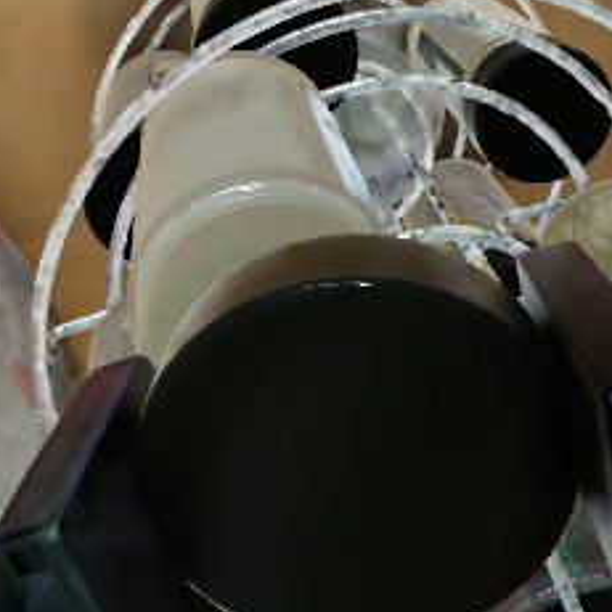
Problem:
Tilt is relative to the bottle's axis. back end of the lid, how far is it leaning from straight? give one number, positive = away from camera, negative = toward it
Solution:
-10°

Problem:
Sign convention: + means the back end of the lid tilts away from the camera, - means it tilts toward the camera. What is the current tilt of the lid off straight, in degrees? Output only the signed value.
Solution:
-10

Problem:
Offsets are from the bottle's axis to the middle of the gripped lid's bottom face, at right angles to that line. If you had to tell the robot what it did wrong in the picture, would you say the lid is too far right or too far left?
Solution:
I'd say it's too far right.

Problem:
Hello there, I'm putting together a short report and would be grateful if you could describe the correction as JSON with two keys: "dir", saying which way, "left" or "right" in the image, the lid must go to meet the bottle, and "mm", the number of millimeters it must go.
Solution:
{"dir": "left", "mm": 7.4}

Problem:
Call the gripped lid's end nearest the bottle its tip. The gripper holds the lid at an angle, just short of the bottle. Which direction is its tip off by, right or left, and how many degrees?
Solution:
Right, 9 degrees

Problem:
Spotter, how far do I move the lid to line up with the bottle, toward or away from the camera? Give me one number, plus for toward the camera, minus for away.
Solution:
-7.4 mm

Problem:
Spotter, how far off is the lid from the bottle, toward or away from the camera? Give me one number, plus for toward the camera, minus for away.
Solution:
+7.4 mm

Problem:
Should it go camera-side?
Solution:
No.
